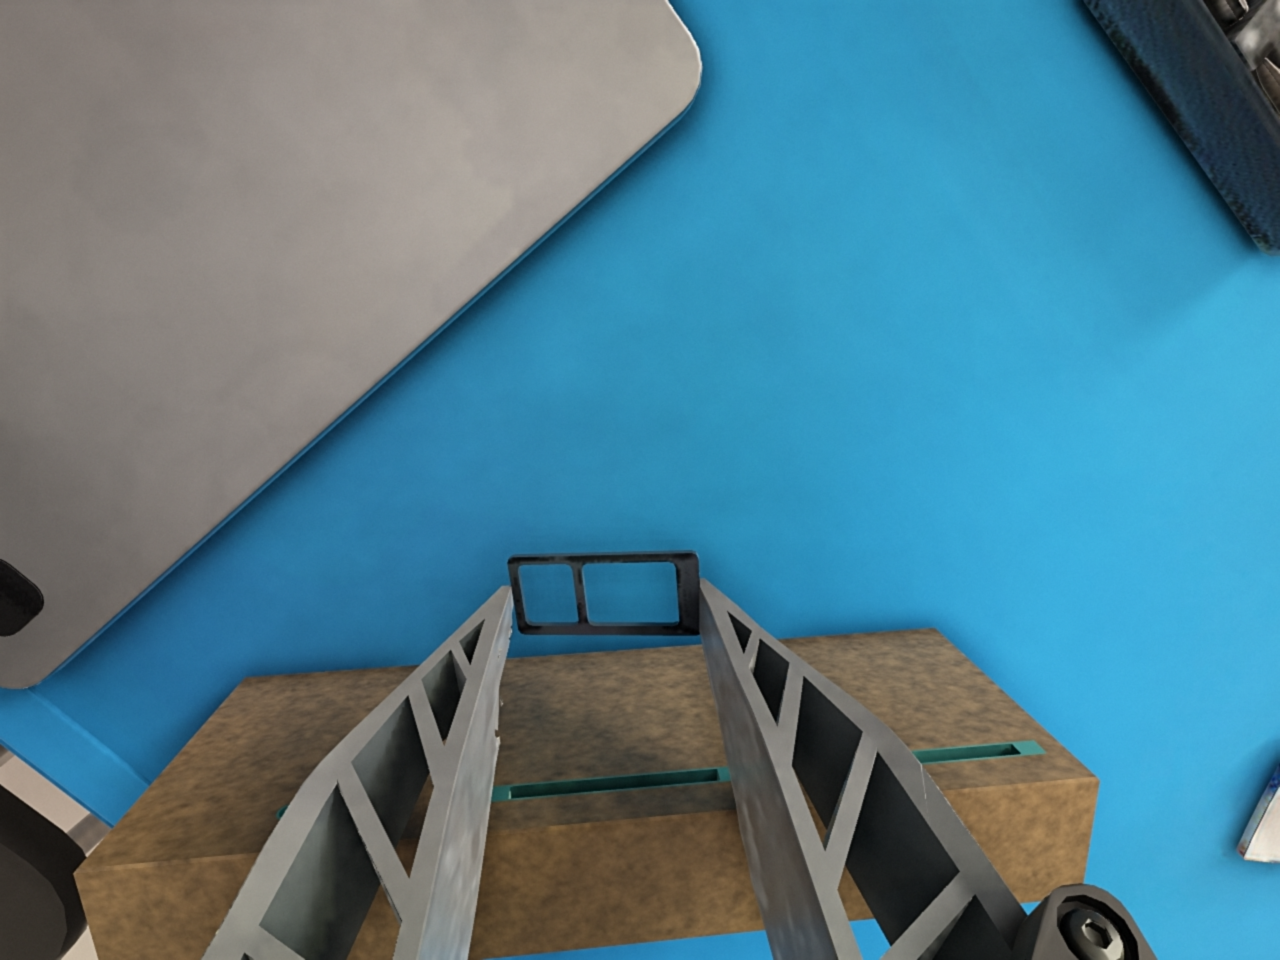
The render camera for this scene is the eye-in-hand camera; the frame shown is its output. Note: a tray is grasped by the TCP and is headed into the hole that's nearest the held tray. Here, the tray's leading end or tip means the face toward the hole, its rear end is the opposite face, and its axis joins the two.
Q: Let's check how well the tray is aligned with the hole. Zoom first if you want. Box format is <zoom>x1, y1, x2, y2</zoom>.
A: <zoom>420, 470, 830, 880</zoom>
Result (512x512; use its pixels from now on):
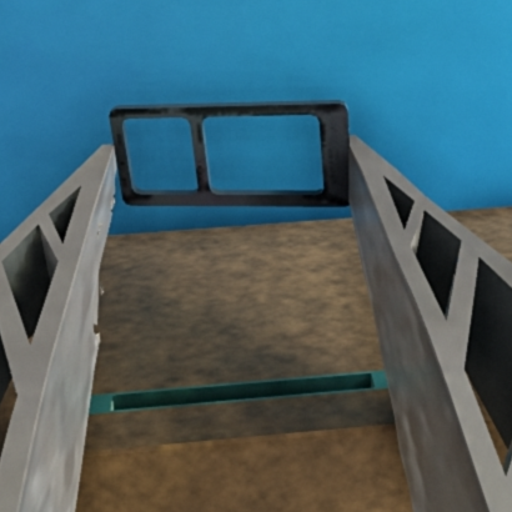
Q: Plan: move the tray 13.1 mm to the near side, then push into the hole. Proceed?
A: No. Twist the tray 10° counterclockwise, as seen from its rear end. Then make that move, and push it straight in.
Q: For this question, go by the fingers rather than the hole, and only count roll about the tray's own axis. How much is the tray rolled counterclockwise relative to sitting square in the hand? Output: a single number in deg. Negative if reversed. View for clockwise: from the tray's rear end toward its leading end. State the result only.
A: -9
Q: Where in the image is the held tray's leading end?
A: (237, 204)
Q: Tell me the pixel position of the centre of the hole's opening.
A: (243, 391)
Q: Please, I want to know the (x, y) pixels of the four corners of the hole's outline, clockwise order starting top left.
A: (112, 395), (370, 373), (375, 387), (110, 410)
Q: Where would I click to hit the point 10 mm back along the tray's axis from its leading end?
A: (233, 134)
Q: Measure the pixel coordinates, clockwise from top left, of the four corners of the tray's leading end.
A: (125, 201), (352, 202), (352, 207), (123, 205)
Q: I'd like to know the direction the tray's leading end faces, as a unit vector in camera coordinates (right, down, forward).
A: [0.04, 0.96, 0.27]
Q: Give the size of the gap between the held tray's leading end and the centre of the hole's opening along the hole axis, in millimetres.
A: 18.6
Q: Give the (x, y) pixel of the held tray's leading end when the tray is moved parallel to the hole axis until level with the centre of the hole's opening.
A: (242, 326)
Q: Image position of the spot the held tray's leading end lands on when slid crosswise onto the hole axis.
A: (237, 256)
